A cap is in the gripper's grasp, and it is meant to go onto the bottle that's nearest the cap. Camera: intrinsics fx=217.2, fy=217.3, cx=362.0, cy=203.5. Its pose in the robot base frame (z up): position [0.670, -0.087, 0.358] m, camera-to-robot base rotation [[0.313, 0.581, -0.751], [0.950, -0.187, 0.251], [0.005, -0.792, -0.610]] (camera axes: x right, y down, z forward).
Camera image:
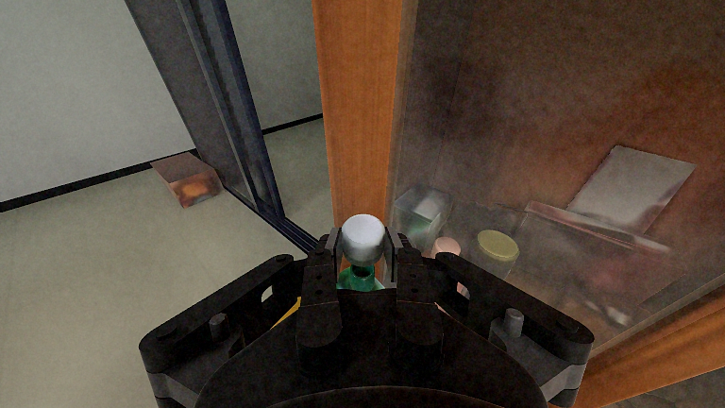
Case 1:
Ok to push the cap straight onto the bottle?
Not yet. Swing the cap's rear end 6° away from the camera, pivoting on its lower end. Shift the cap 8.1 mm away from the camera. Then slide it straight on.
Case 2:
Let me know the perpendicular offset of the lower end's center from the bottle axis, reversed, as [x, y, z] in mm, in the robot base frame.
[-7.7, 2.3, 0.0]
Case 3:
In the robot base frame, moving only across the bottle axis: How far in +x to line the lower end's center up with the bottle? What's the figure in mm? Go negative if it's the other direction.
-7.7
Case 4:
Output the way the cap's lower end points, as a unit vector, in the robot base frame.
[-0.10, 0.04, -0.99]
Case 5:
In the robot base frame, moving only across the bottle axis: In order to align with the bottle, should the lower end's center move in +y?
Yes
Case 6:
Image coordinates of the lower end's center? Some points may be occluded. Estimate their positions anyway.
(363, 248)
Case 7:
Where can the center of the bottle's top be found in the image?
(362, 268)
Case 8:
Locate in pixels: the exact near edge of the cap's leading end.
(363, 266)
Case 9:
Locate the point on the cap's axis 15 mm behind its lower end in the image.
(363, 236)
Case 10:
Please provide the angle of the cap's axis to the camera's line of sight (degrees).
35
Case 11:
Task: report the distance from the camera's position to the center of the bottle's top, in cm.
20.2 cm
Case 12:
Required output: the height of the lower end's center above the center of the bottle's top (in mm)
35.9
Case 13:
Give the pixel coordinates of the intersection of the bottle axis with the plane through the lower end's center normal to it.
(362, 240)
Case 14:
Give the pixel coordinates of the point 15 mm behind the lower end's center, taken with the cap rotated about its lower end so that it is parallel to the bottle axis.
(363, 234)
